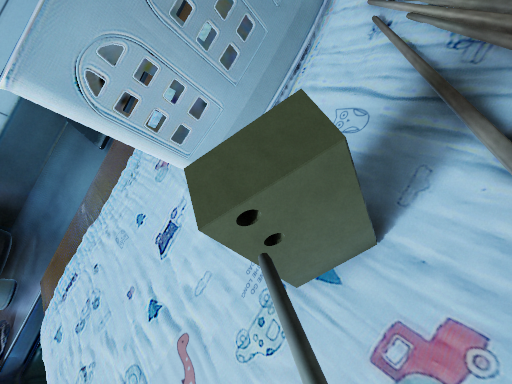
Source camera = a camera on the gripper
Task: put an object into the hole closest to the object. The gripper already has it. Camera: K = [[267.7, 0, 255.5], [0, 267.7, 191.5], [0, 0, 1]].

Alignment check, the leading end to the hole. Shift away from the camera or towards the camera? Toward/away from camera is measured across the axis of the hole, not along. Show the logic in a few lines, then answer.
Leading end at [262, 255], hole at [248, 218]
Gap along the axis ≈ 12.2 mm
Pushed straight in, it lands at [248, 219]
Its miss has a component of 1.6 px away from the camera
Scale that way ≈ 1.91 px/mm
Offset = 1.6 / 1.91 = 0.8 mm
Answer: towards
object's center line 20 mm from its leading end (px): [294, 332]
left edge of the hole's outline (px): [236, 223]
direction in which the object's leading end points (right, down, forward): [-0.32, -0.68, 0.66]
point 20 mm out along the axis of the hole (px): [273, 281]
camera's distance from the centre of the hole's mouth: 7.8 cm
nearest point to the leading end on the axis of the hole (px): [263, 254]
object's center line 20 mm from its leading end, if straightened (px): [293, 334]
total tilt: 3°
